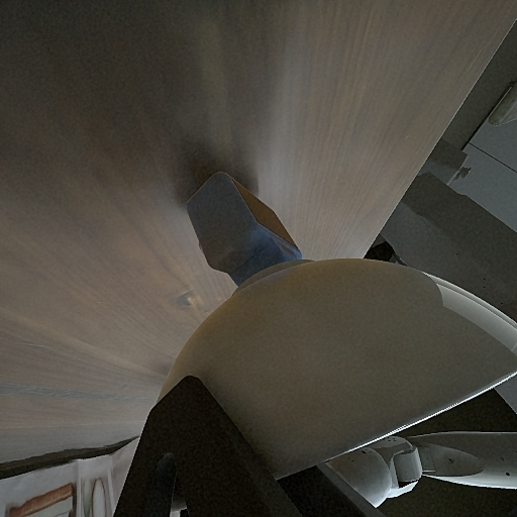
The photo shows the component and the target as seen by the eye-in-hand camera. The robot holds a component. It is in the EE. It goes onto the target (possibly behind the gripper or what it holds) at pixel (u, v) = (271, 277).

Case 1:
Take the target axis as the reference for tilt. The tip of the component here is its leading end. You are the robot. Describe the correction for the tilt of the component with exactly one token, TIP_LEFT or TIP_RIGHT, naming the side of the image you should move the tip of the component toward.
TIP_LEFT
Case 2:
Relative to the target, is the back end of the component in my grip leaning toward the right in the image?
No
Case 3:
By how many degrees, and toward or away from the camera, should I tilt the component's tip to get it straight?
4 degrees, toward the camera.
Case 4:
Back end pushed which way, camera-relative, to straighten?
Away from the camera.
